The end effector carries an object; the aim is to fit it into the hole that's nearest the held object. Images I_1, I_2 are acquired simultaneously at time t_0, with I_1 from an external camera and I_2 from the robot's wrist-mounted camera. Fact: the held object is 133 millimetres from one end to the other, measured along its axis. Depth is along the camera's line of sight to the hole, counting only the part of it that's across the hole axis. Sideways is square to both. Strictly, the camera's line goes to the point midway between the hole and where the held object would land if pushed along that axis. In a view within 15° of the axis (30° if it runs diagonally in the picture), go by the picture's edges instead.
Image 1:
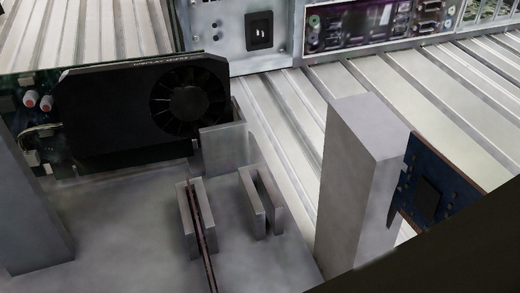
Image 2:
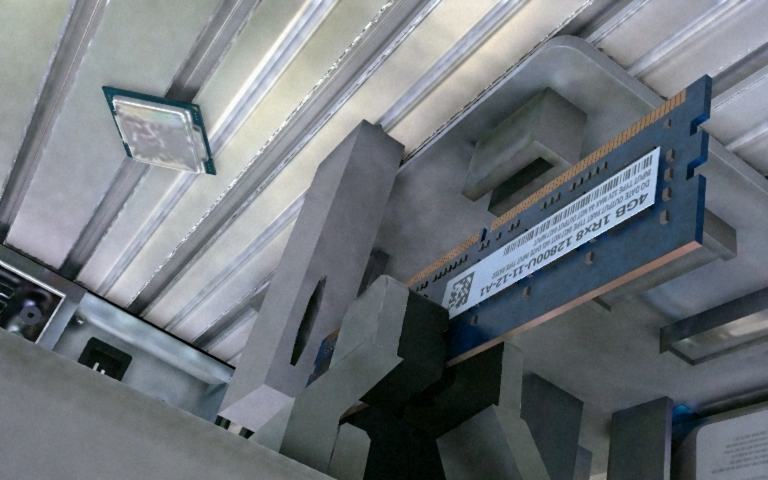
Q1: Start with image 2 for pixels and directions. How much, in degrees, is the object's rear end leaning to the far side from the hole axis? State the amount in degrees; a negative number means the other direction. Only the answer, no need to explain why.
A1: -3
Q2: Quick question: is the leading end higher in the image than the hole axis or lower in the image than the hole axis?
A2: Lower
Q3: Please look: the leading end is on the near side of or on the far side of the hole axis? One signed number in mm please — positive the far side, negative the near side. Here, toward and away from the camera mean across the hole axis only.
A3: -15
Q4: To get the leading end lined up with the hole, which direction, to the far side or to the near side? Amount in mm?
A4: Far side, 15 mm
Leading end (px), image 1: [402, 170]
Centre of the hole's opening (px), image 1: [395, 203]
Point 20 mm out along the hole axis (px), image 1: [431, 250]
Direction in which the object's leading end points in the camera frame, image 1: [-0.35, -0.58, 0.74]
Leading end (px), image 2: [307, 389]
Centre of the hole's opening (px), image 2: [309, 318]
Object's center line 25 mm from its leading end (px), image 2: [348, 365]
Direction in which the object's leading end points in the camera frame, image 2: [-0.47, 0.39, 0.79]
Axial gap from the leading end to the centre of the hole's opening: 4 mm
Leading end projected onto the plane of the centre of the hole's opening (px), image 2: [300, 393]
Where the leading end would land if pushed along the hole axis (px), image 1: [394, 161]
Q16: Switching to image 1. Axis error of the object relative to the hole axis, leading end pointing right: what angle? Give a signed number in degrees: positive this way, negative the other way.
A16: -3
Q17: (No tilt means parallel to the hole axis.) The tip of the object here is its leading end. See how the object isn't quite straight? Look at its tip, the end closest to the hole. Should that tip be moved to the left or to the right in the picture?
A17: Right
